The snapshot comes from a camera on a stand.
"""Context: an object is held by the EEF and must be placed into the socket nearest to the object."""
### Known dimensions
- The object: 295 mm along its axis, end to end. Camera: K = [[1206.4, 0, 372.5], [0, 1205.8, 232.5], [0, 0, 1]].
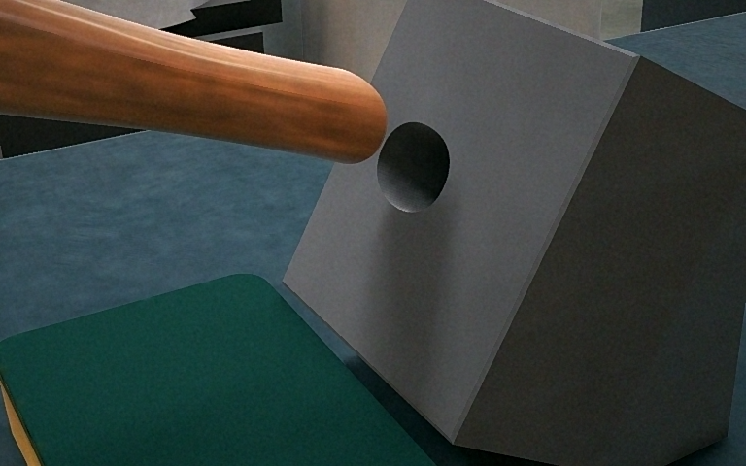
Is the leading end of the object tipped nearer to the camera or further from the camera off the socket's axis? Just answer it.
further
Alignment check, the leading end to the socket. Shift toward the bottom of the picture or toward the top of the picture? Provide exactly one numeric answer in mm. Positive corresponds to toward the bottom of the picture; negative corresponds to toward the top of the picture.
5.4
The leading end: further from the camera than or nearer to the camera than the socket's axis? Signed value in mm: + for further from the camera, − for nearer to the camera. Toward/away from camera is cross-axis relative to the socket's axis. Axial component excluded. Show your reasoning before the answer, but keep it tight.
Leading end at (345, 116), socket at (411, 166)
Gap along the axis ≈ 25.7 mm
Pushed straight in, it lands at (429, 149)
Its miss has a component of 10.7 px nearer to the camera
Scale that way ≈ 2.46 px/mm
Offset = 10.7 / 2.46 = 4.3 mm
Final answer: -4.3
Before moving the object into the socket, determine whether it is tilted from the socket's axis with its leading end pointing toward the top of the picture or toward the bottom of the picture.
up
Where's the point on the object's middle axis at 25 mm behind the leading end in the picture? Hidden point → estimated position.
(267, 102)
